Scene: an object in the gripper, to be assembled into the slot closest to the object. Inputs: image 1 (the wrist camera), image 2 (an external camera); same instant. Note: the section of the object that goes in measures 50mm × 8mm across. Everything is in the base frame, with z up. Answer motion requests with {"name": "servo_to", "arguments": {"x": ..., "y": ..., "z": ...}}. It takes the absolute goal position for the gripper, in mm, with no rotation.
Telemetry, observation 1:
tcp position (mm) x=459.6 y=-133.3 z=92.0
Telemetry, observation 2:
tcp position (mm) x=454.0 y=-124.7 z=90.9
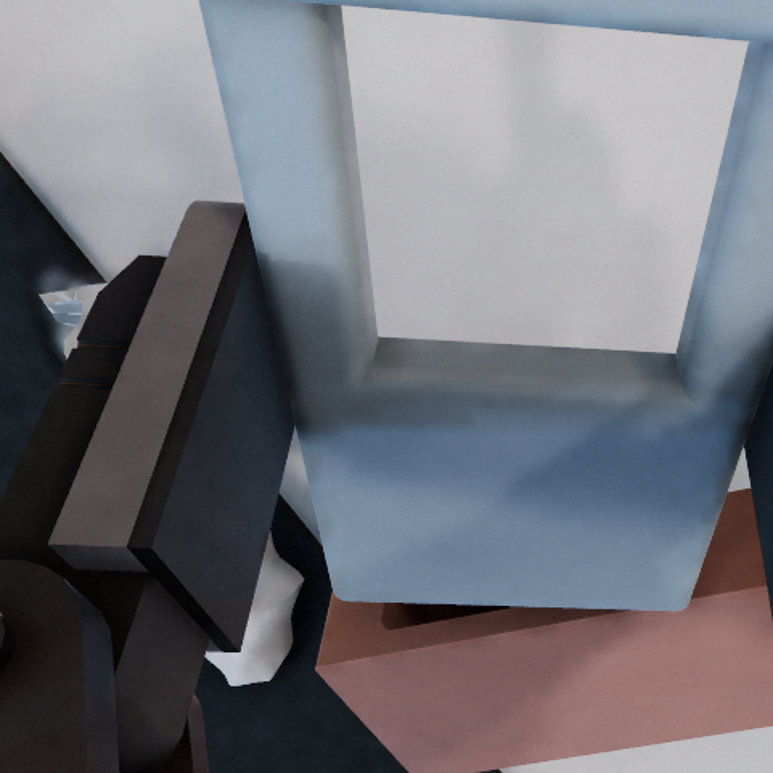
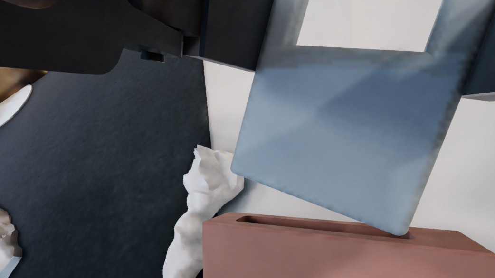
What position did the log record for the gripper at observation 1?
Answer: x=459.6 y=-133.3 z=92.0
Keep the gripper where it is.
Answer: {"name": "servo_to", "arguments": {"x": 454.0, "y": -124.7, "z": 90.9}}
